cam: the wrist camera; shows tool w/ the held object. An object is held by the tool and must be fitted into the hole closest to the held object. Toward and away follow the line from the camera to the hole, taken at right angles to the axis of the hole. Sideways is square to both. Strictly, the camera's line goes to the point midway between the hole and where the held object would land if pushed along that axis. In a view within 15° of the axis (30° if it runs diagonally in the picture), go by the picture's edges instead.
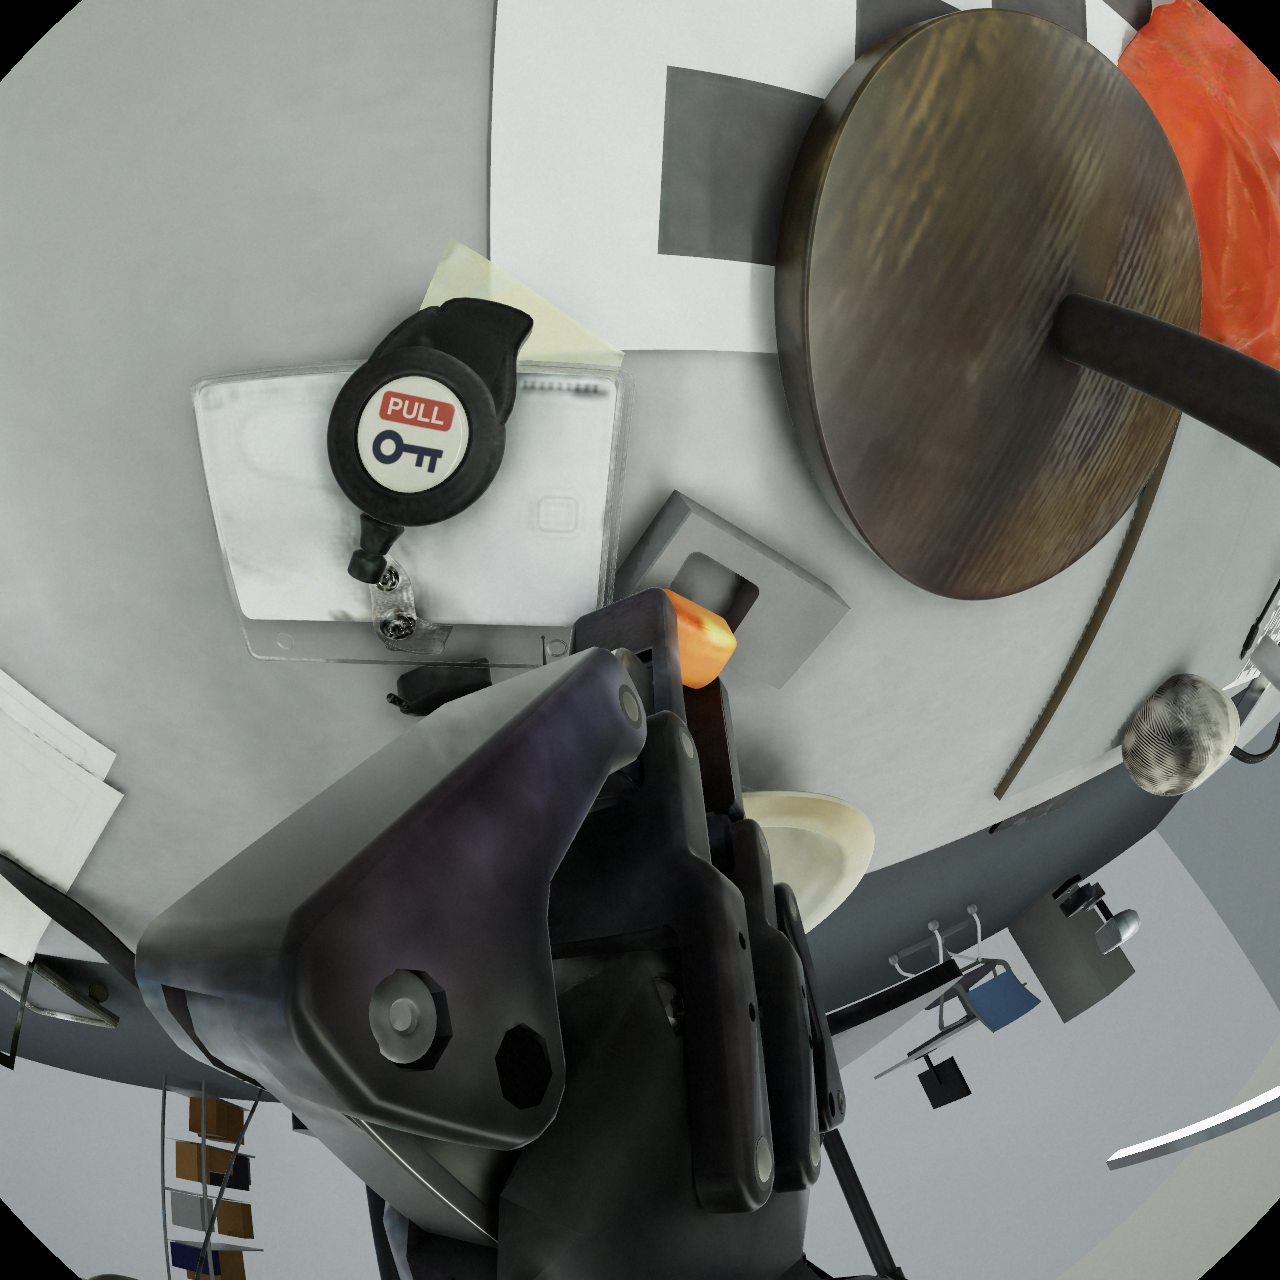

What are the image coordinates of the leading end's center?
(676, 625)

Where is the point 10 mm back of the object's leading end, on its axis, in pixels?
(690, 651)

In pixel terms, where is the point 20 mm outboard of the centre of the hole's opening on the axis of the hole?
(743, 651)

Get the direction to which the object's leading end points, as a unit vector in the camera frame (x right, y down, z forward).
[-0.25, -0.59, 0.77]

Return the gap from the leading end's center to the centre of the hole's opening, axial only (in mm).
0.7 mm

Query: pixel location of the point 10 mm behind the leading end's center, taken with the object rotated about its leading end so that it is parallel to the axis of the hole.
(690, 651)

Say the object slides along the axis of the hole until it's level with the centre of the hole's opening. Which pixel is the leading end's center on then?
(676, 624)

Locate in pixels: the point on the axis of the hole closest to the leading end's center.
(711, 601)

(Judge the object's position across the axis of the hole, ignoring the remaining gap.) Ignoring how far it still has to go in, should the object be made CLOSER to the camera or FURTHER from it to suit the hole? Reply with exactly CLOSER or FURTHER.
CLOSER

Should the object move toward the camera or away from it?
toward

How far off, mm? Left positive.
9.9 mm

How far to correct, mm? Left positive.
-9.9 mm

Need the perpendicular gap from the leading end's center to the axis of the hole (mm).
9.9 mm
